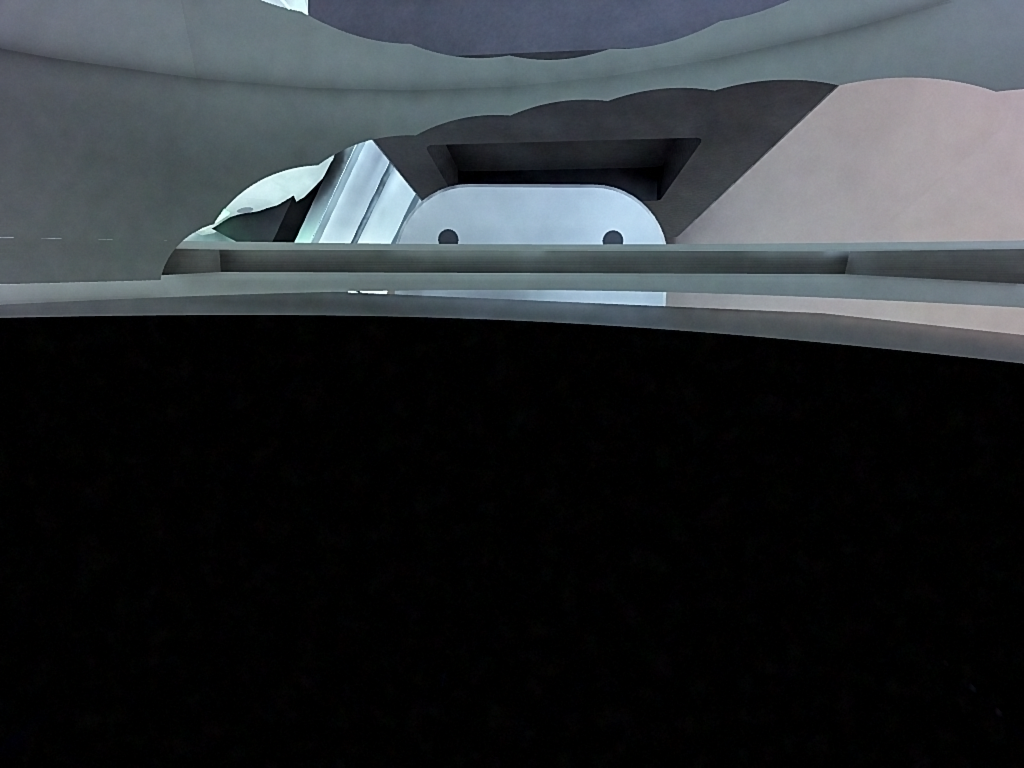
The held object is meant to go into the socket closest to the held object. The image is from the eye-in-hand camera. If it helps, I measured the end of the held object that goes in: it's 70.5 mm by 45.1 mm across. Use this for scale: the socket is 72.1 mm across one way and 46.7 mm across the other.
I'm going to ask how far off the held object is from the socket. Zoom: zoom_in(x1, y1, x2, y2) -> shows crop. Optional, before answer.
zoom_in(300, 0, 840, 540)
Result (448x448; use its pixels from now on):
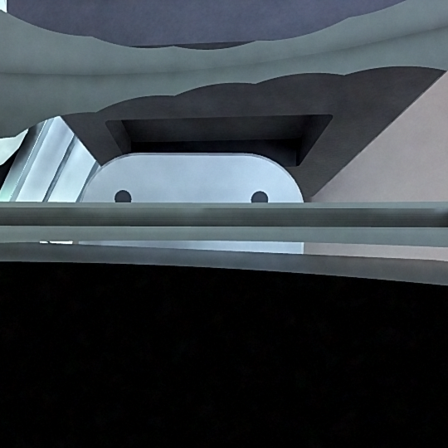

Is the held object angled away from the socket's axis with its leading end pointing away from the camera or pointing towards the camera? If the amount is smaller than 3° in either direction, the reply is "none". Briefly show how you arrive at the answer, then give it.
Leading end at [191, 168]
20 mm back along its center line: [190, 223]
If it were straight, that would be at [190, 222]
The difference has a component of 0.8 px away from the camera
At about 0.51 px/mm, that's 0.8 / 0.51 = 1.6 mm
Its tail end leans asin(1.6 / 20) = 5° that way, so its leading end points towards the camera
Final answer: Towards

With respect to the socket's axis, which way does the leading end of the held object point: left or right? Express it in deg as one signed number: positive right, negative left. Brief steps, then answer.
Leading end at [191, 168]
20 mm back along its center line: [190, 223]
If it were straight, that would be at [190, 222]
The difference has a component of 0.5 px left
At about 2.63 px/mm, that's 0.5 / 2.63 = 0.2 mm
Its tail end leans asin(0.2 / 20) = 1° that way, so its leading end points right
Final answer: 1

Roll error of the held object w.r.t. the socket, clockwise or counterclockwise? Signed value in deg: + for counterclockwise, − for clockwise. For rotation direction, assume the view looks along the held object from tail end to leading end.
-3

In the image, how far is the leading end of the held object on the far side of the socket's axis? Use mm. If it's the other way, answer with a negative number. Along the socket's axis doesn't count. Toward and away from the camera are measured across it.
0.2

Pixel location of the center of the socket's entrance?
[214, 146]

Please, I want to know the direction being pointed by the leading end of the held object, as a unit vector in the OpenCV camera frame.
[0.01, -0.99, -0.13]

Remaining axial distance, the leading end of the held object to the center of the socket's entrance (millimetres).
7.9 mm

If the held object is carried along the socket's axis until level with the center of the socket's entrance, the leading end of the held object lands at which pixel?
[191, 147]
